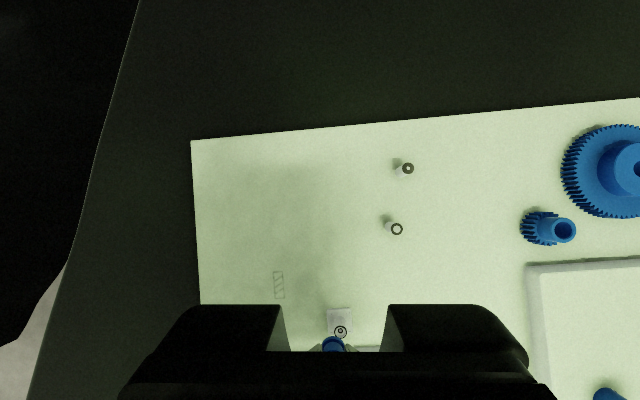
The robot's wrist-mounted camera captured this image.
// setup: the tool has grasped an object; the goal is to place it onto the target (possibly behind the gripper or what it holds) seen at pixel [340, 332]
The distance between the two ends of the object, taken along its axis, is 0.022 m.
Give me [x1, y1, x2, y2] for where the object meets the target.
[290, 280, 390, 380]
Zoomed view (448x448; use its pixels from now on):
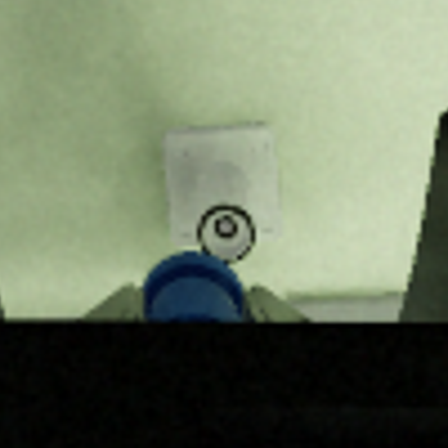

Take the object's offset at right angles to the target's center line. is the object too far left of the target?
yes

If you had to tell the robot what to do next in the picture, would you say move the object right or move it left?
I'd say move it right.

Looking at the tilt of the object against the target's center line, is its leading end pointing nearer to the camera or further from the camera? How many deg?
Further, 2 degrees

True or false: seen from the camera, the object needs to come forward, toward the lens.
True

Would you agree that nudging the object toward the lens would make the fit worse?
No

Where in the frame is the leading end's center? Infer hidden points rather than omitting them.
(192, 306)

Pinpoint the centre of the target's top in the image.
(226, 235)

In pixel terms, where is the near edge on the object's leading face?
(190, 248)

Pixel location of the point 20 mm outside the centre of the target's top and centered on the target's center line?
(232, 314)

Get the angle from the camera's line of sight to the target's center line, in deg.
26 degrees

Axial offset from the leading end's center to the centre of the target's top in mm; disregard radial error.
12.4 mm

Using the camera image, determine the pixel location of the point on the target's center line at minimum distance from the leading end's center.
(229, 282)

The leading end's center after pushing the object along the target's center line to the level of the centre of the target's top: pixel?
(192, 257)
